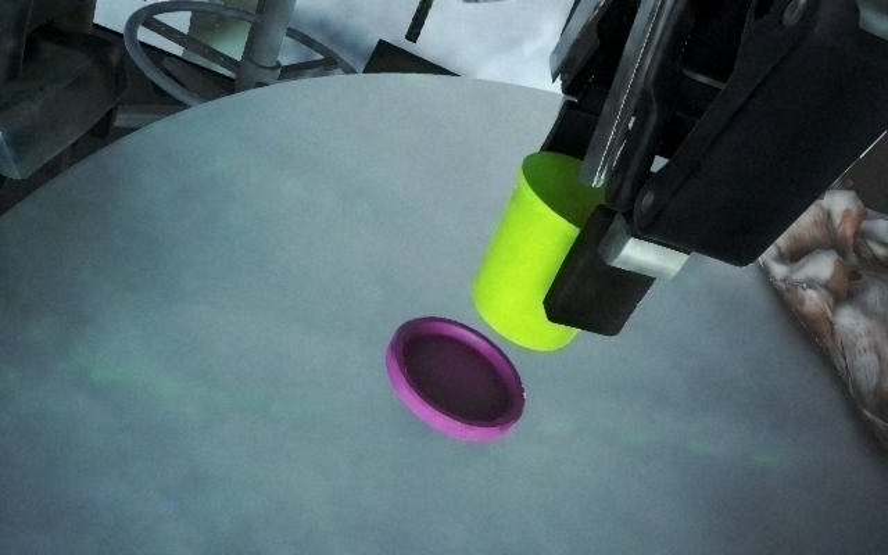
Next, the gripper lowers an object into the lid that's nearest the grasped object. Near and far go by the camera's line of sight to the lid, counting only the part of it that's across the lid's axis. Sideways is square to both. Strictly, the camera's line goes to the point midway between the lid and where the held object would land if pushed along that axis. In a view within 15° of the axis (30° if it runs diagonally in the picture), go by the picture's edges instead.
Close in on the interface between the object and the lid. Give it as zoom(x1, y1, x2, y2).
zoom(270, 120, 640, 490)
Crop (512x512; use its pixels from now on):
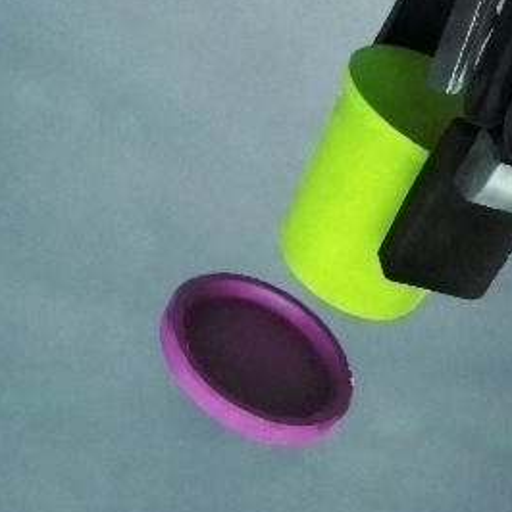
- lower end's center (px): (347,264)
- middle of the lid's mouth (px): (262,344)
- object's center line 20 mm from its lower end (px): (386,198)
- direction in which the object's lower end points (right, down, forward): [-0.38, 0.76, 0.53]
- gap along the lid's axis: 0.0263 m
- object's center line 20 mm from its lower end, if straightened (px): (388,200)
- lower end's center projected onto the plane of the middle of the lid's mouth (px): (299,341)
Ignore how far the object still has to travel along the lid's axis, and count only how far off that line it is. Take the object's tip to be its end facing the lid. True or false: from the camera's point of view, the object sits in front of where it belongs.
False
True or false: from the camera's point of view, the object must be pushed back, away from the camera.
False
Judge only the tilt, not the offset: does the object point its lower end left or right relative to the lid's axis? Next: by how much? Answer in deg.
1.5° right
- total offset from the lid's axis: 0.0114 m
